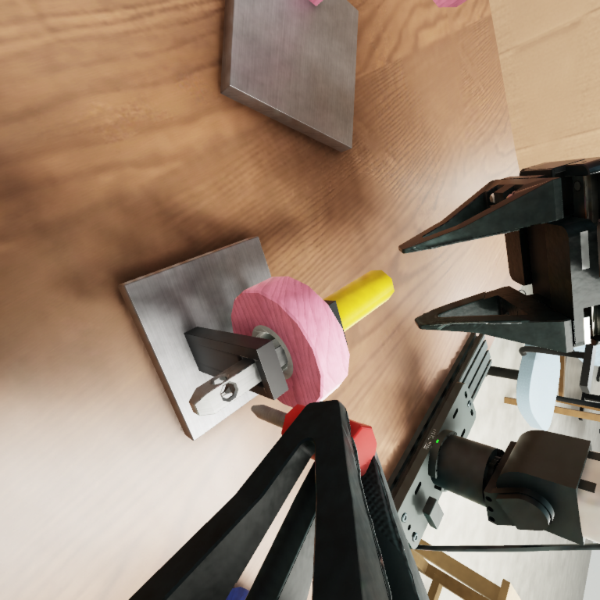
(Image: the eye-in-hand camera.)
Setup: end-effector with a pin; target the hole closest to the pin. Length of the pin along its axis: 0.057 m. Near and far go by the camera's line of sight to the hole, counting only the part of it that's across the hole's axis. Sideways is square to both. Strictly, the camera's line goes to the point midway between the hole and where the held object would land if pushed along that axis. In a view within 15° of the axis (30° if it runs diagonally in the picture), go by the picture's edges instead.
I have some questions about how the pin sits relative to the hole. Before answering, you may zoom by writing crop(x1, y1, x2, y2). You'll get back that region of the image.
crop(210, 370, 310, 470)
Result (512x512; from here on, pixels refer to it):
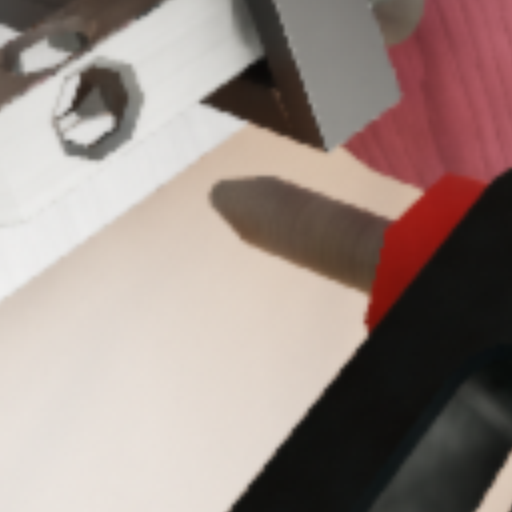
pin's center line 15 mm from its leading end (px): [335, 239]
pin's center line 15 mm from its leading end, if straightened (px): [330, 244]
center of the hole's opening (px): [98, 108]
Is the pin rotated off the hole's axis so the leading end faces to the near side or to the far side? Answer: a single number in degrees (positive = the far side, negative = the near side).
-1
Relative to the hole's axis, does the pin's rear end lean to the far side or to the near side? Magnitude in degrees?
far side, 1°
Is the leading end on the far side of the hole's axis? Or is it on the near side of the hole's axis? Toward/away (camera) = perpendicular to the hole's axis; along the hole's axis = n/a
far side
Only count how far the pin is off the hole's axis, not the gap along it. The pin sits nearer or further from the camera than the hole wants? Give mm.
Further, 1.8 mm.
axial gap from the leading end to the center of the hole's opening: 18.9 mm
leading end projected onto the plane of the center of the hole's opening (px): [102, 140]
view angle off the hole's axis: 34°
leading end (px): [219, 193]
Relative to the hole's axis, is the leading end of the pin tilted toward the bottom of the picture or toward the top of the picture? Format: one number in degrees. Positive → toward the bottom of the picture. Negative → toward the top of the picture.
2
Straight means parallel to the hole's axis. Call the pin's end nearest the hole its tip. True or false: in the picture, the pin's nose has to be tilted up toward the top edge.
True
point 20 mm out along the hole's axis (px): [223, 162]
